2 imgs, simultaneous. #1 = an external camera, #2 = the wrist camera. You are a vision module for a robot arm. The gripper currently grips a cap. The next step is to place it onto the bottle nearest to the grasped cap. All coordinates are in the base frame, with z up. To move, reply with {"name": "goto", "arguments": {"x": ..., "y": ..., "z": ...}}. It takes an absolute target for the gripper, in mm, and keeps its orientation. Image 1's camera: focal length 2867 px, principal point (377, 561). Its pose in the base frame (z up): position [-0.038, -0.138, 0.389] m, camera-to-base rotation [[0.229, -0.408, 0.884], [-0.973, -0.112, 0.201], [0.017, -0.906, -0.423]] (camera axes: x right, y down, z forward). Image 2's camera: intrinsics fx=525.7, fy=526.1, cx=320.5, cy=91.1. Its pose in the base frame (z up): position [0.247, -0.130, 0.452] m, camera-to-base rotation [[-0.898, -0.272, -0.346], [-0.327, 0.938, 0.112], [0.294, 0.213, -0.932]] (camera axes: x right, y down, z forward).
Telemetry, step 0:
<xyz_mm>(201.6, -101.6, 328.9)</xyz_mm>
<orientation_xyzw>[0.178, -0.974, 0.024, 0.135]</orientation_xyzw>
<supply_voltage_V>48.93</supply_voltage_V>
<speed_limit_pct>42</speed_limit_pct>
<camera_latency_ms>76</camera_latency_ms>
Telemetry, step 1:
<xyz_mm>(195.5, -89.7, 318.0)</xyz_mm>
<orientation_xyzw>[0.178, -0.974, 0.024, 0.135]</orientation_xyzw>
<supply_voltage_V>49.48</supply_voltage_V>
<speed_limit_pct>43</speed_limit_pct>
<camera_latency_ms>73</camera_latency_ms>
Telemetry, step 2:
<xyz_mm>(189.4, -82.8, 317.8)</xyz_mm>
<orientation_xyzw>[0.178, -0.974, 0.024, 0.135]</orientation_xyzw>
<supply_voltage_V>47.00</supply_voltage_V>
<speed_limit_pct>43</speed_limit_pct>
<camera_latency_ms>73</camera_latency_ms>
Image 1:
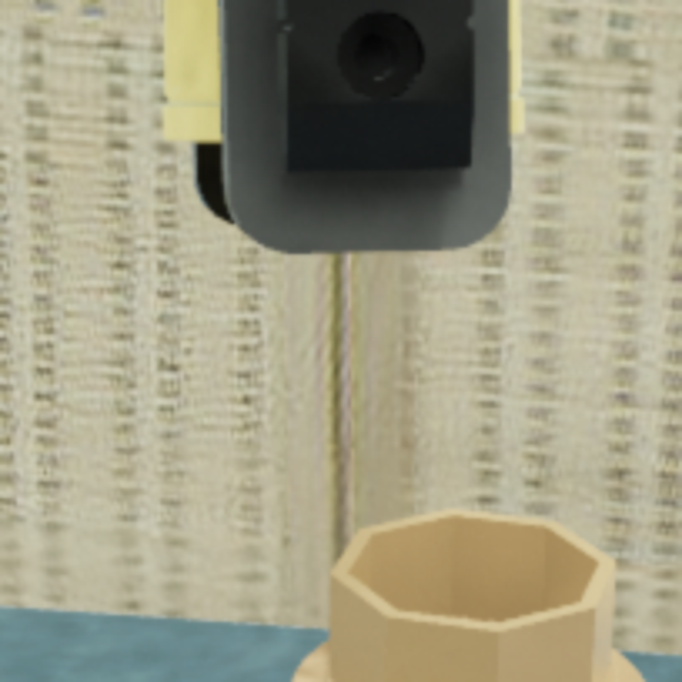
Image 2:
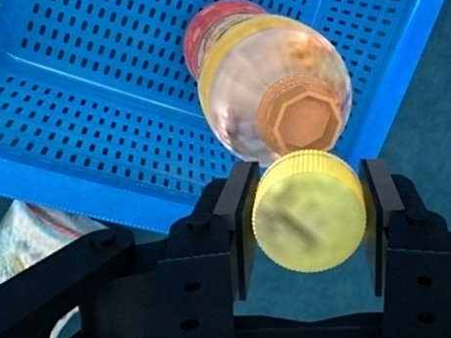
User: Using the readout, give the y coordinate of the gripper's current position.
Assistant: -82.8

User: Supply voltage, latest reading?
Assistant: 47.00 V

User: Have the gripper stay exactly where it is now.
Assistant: {"name": "goto", "arguments": {"x": 189.4, "y": -82.8, "z": 317.8}}

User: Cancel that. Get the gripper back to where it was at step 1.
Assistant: {"name": "goto", "arguments": {"x": 195.5, "y": -89.7, "z": 318.0}}
